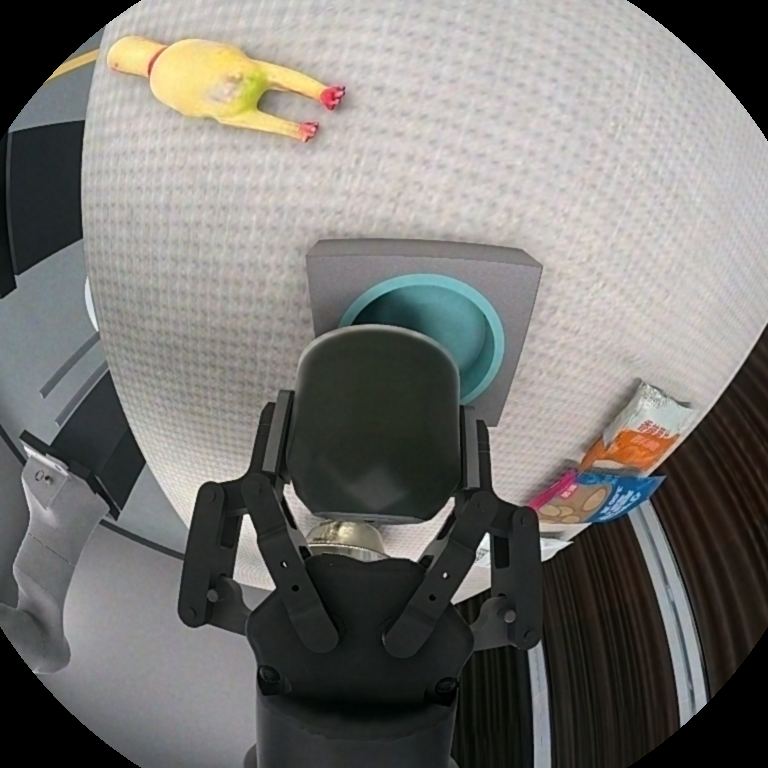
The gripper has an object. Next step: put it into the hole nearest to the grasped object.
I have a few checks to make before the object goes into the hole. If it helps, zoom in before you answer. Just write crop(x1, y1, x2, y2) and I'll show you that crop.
crop(210, 200, 600, 590)
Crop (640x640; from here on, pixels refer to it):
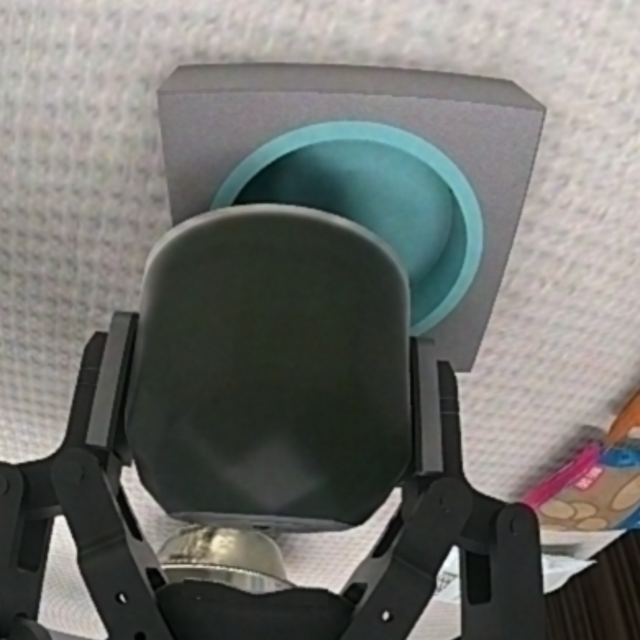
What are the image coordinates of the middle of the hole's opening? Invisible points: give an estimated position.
(344, 256)
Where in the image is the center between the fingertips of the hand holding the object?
(273, 336)
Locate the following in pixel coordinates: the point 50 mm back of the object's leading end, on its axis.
(266, 463)
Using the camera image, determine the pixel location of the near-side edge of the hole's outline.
(344, 138)
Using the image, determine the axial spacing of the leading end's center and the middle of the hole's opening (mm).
15 mm
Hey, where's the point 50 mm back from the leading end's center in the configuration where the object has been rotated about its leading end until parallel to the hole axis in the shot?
(268, 433)
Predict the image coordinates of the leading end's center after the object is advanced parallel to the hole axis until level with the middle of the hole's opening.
(277, 261)
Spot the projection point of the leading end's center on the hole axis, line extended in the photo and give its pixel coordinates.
(348, 286)
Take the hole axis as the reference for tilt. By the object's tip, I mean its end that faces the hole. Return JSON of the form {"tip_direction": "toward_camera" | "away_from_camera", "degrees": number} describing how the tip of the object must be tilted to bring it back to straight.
{"tip_direction": "away_from_camera", "degrees": 20.1}
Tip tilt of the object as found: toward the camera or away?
As found, the tip is tilted 20.1° toward the camera.
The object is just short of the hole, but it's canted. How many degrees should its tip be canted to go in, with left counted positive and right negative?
+2.4°
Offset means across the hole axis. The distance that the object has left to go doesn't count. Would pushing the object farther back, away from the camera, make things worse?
Yes
